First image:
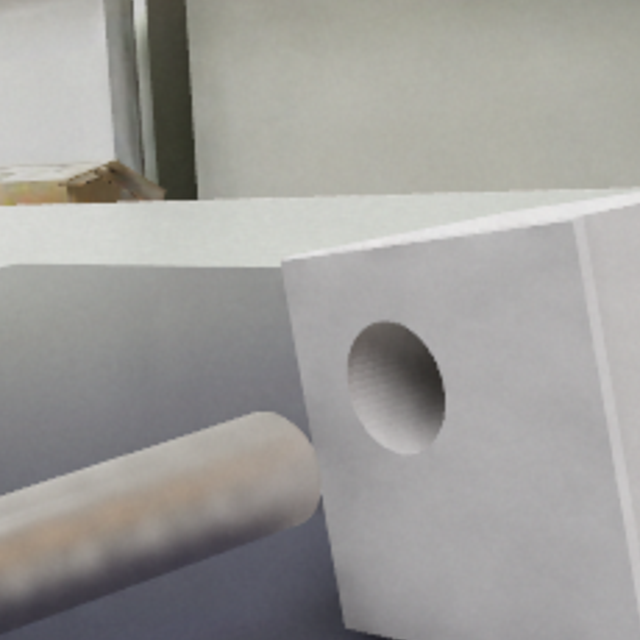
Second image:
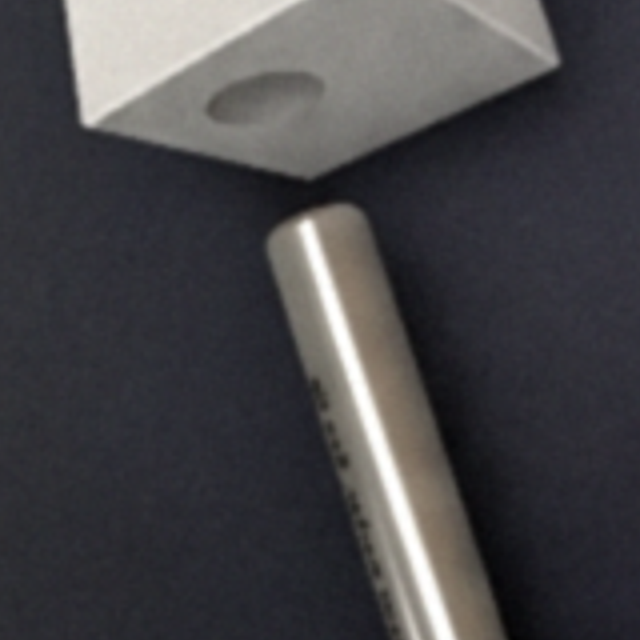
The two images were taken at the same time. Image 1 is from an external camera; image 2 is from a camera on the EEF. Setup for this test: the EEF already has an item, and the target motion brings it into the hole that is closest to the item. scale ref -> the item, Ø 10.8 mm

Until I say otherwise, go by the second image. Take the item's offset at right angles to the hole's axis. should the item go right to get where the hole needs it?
no
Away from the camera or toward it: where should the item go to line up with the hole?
Toward it
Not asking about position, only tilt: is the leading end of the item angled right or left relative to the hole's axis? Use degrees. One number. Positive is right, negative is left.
-5
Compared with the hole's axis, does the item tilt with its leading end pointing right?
No
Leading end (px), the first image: [284, 465]
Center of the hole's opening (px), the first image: [394, 387]
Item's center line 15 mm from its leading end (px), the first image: [154, 511]
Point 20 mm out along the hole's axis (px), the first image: [216, 431]
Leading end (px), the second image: [313, 223]
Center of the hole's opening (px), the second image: [266, 99]
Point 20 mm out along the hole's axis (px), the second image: [306, 282]
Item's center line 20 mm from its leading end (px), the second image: [373, 406]
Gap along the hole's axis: 13.0 mm
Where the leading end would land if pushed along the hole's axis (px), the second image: [287, 111]
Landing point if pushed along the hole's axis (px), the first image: [397, 436]
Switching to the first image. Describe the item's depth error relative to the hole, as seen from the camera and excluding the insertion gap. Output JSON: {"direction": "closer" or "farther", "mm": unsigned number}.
{"direction": "farther", "mm": 1.6}
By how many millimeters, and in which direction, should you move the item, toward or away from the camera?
1.6 mm toward the camera
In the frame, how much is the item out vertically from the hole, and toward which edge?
4.5 mm, toward the bottom edge
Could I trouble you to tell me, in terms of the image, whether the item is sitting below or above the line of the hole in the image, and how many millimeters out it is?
Below, 4.5 mm
